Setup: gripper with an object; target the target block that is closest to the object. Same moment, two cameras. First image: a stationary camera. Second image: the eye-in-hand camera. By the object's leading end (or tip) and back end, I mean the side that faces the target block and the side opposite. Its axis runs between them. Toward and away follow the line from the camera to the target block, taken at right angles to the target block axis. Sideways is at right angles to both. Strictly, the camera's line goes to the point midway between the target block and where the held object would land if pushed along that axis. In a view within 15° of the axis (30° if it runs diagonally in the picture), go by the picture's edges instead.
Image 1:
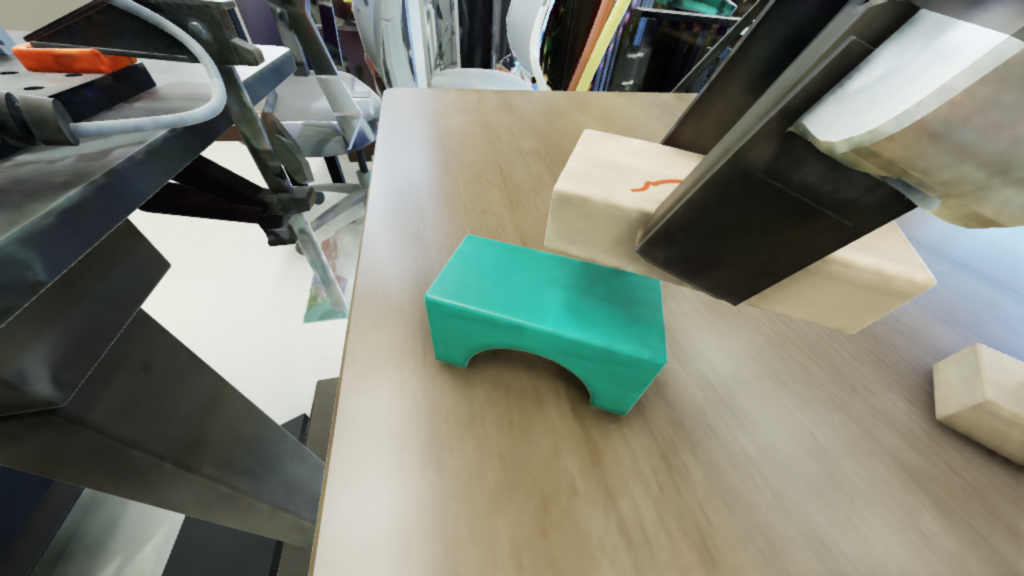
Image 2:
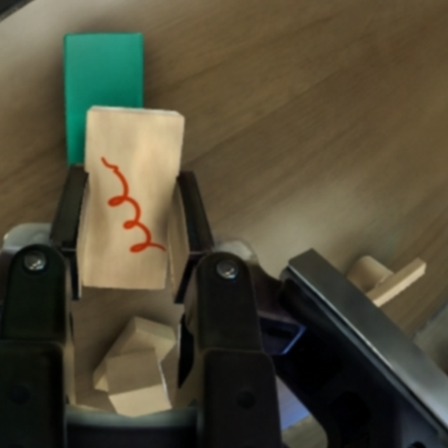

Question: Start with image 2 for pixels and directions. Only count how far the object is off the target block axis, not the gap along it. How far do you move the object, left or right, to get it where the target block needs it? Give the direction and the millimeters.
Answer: 7.1 mm left
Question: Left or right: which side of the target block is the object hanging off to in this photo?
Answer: right
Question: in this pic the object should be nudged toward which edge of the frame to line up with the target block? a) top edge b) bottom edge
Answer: a
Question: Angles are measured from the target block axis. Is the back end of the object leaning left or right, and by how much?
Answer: Left, 5°
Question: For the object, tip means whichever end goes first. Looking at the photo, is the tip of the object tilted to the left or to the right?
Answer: To the right.
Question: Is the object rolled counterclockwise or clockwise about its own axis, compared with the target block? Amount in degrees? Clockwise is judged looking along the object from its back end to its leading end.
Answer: 4° clockwise
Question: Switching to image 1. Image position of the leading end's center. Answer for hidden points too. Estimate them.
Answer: (684, 245)
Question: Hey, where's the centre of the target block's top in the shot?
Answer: (550, 286)
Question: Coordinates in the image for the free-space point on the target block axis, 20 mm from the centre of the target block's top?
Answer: (564, 222)
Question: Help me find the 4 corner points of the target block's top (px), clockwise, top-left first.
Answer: (466, 231), (662, 276), (670, 365), (420, 297)
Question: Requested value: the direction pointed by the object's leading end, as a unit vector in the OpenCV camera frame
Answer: [-0.05, 0.64, 0.77]
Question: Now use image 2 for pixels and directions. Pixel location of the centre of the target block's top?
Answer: (104, 110)
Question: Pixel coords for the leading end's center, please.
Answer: (128, 193)
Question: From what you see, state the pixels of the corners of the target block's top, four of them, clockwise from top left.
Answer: (62, 33), (143, 32), (143, 184), (68, 187)
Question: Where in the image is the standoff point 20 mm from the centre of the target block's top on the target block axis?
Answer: (107, 116)
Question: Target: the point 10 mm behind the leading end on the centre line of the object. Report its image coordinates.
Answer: (128, 204)
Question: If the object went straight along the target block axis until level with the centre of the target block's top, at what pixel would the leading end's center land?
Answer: (123, 180)
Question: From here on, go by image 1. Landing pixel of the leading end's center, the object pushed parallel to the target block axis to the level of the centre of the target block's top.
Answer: (655, 294)
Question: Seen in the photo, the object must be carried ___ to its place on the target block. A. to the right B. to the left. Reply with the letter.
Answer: B
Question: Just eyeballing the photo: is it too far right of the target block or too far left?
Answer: It's too far right.
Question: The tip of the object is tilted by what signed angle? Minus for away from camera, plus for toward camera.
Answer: -5°
